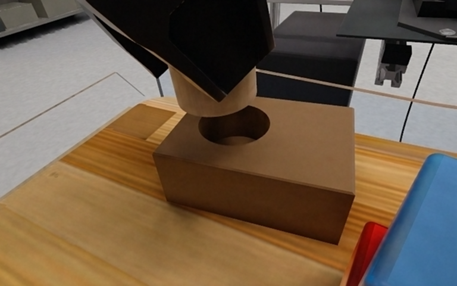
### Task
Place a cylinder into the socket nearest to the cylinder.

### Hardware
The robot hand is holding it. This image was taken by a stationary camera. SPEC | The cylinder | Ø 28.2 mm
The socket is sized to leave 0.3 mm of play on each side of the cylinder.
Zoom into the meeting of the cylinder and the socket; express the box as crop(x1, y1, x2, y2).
crop(130, 30, 300, 200)
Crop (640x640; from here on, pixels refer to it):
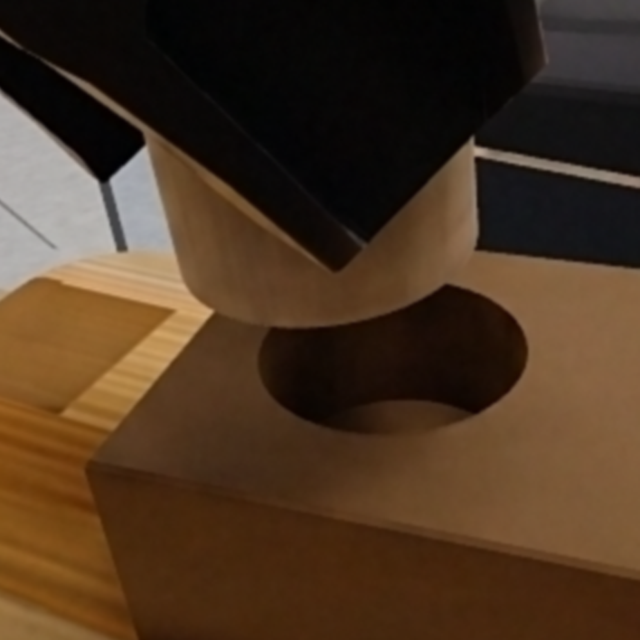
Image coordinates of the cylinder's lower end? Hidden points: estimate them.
(328, 246)
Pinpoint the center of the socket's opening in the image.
(391, 349)
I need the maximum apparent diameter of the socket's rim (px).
271
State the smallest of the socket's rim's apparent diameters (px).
153
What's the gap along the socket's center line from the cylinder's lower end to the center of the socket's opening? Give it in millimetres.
15.1 mm
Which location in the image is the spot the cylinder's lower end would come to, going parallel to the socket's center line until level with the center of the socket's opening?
(341, 375)
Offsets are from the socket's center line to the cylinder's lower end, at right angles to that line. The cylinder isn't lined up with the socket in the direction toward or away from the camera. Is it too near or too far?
Too near
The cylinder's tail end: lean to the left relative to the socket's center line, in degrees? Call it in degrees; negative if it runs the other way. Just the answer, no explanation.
2.8
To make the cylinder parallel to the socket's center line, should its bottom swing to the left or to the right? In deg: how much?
2.8° left
